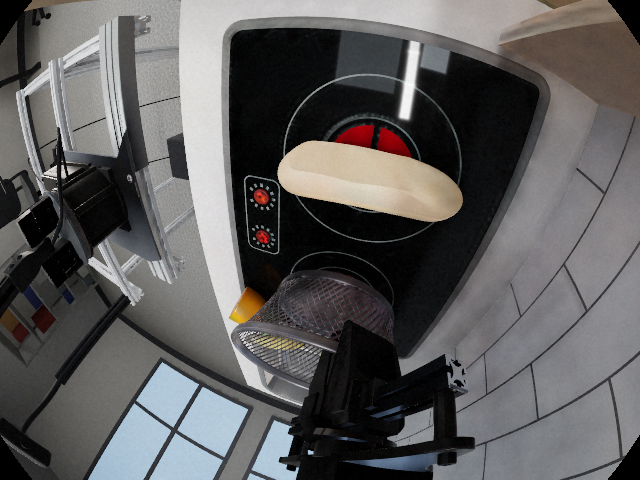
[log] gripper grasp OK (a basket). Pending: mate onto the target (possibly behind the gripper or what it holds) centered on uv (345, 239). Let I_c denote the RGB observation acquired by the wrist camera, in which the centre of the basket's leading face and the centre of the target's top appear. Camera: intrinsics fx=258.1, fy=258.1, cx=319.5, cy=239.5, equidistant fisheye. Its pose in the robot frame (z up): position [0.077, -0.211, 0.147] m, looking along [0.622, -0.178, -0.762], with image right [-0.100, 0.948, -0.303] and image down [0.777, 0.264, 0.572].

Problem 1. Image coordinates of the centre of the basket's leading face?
(335, 308)
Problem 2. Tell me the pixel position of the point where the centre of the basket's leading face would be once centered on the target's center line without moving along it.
(333, 270)
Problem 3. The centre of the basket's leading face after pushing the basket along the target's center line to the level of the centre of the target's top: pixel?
(345, 278)
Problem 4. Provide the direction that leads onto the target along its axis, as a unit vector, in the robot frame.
[0.00, 0.00, -1.00]
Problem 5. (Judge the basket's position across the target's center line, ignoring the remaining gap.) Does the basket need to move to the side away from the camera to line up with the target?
No
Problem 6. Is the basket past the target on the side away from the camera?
Yes
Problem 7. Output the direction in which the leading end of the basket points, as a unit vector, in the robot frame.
[-0.13, 0.00, -0.99]
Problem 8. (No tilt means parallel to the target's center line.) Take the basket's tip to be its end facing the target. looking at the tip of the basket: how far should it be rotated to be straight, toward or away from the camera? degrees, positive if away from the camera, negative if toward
+8°
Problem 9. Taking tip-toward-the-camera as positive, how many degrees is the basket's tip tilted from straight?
8 degrees
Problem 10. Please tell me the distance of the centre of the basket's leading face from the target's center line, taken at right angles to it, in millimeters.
37.2
